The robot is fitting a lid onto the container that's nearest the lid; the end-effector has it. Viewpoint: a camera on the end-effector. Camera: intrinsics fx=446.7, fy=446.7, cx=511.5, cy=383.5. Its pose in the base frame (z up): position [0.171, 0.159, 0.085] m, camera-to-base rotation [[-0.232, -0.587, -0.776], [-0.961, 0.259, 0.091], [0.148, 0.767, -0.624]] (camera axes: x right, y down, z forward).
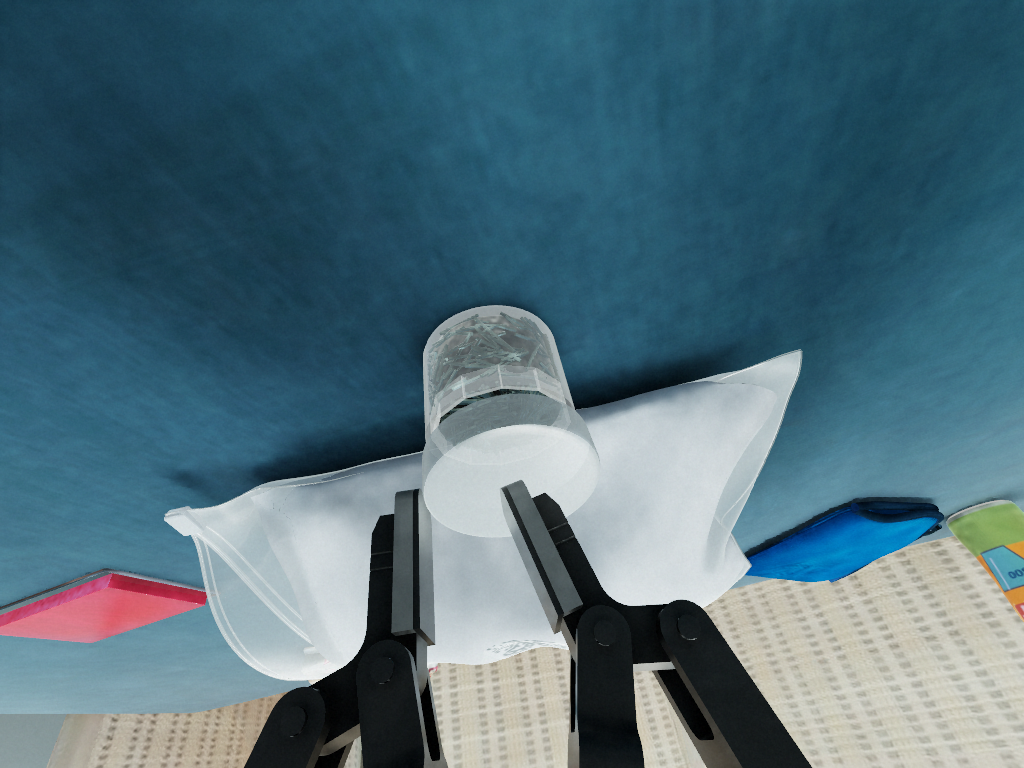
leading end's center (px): (507, 457)
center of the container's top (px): (502, 430)
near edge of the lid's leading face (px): (497, 395)
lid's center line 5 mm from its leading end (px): (510, 469)
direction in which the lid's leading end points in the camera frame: [-0.16, -0.64, 0.75]
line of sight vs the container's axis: 57.0 degrees
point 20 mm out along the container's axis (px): (510, 483)
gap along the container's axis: 11.8 mm
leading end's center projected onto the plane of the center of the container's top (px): (503, 427)
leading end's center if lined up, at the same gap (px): (506, 460)
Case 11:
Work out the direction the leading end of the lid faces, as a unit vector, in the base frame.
[-0.17, 0.06, -0.98]
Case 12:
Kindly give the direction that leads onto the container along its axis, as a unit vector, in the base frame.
[0.00, 0.00, -1.00]
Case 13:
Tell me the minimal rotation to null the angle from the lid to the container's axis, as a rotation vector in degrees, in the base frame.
[-3, -10, 0]
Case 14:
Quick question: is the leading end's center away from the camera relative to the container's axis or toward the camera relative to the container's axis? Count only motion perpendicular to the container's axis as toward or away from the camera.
toward
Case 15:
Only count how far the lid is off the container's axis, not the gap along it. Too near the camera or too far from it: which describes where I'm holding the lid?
Too near the camera.
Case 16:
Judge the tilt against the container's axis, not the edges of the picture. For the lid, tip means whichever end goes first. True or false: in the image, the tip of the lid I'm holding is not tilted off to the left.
False
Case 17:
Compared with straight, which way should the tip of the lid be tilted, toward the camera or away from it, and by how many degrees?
Toward the camera, 10.4°
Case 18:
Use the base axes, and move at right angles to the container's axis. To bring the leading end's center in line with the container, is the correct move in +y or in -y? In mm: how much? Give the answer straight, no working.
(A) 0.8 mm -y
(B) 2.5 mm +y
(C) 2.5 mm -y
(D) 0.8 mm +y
D
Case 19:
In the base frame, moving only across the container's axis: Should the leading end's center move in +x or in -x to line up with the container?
-x
